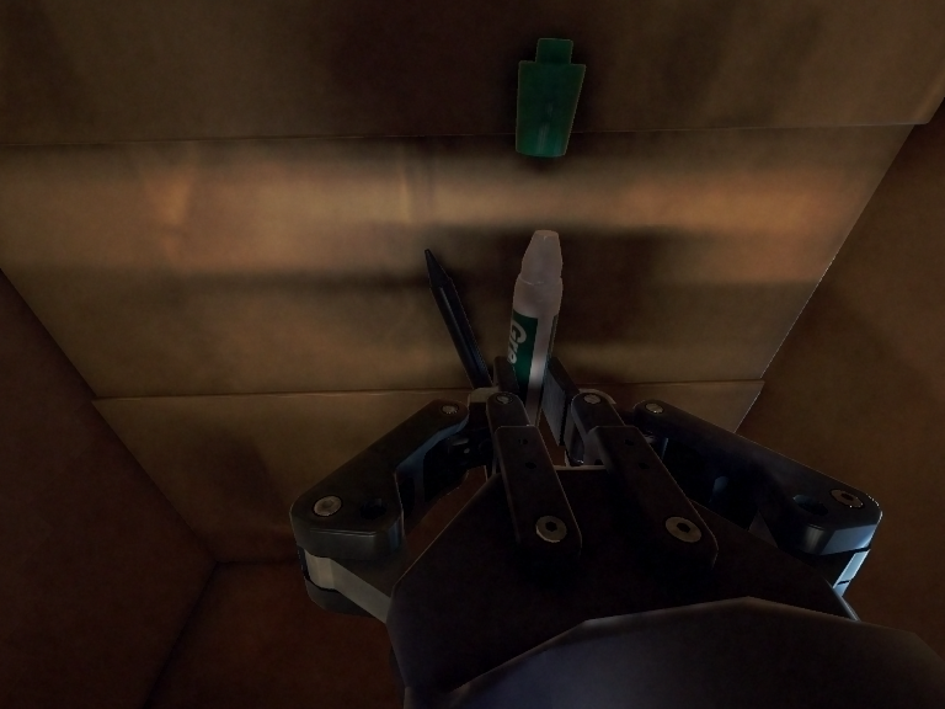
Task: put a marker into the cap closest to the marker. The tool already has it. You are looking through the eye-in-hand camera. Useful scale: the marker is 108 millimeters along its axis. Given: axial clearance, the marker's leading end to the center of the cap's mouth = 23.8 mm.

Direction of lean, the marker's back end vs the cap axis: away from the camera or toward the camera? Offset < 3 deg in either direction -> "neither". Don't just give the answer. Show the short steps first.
Leading end at (546,232)
50 mm back along its center line: (529,354)
If it were straight, that would be at (527,347)
The difference has a component of 7.2 px toward the camera
At about 1.42 px/mm, that's 7.2 / 1.42 = 5.1 mm
Its back end leans asin(5.1 / 50) = 6° that way, so its leading end points away from the camera
So: toward
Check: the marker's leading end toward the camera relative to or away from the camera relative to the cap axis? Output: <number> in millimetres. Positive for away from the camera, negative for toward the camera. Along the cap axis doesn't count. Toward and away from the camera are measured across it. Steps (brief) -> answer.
Leading end at (546,232), cap at (540,151)
Gap along the axis ≈ 23.8 mm
Pushed straight in, it lands at (559,157)
Its miss has a component of 4.3 px toward the camera
Scale that way ≈ 0.63 px/mm
Offset = 4.3 / 0.63 = 6.8 mm
So: -6.8
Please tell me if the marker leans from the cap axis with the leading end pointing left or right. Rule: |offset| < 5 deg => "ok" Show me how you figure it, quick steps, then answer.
Leading end at (546,232)
50 mm back along its center line: (529,354)
If it were straight, that would be at (527,347)
The difference has a component of 2.7 px right
At about 2.38 px/mm, that's 2.7 / 2.38 = 1.1 mm
Its back end leans asin(1.1 / 50) = 1° that way, so its leading end points left
So: ok
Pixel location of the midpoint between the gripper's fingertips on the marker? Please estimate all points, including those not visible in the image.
(524,376)
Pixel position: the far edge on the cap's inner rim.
(541,147)
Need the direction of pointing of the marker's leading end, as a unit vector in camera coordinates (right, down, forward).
[0.04, -0.84, -0.53]
